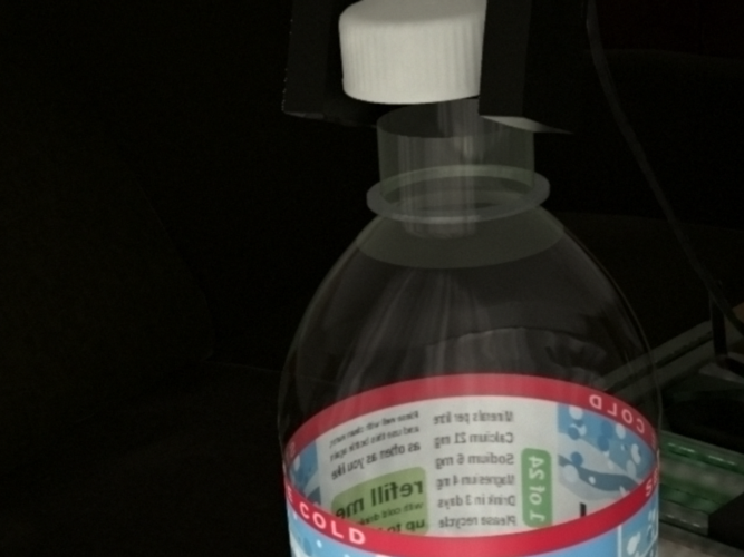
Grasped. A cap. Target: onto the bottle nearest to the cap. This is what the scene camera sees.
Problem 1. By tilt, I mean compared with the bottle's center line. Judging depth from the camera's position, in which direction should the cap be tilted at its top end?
Away from the camera's position

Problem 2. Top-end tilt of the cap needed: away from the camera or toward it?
The top end needs tilting 2° away from the camera.

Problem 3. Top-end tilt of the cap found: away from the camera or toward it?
The top end is tilted 2° toward the camera.

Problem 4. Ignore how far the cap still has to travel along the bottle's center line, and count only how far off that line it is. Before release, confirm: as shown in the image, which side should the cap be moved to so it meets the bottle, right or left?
Right

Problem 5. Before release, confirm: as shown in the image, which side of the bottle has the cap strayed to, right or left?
Left

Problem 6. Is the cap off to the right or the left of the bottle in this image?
The left
